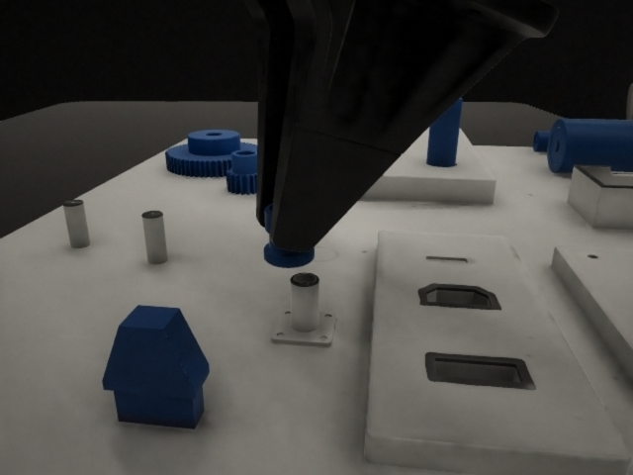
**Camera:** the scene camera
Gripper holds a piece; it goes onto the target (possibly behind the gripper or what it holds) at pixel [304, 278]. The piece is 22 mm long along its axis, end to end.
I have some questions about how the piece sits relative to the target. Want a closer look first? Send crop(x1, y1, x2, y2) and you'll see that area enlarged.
crop(240, 210, 350, 320)
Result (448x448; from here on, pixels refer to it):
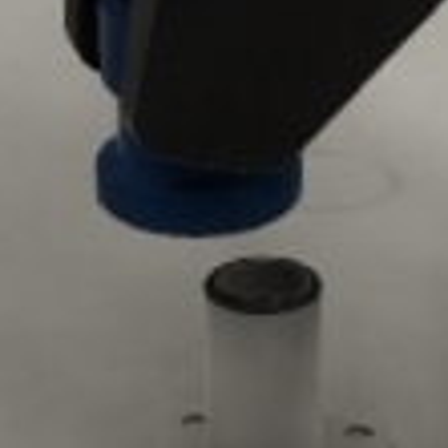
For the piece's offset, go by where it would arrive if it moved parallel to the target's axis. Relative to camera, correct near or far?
Near
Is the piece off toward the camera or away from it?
away
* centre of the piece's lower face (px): [199, 197]
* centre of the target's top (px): [262, 280]
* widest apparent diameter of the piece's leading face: 206 px
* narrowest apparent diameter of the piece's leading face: 83 px
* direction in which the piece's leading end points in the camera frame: [-0.01, 0.93, 0.37]
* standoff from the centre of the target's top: 5.6 mm
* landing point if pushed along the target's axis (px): [200, 269]
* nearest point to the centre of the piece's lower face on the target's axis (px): [262, 207]
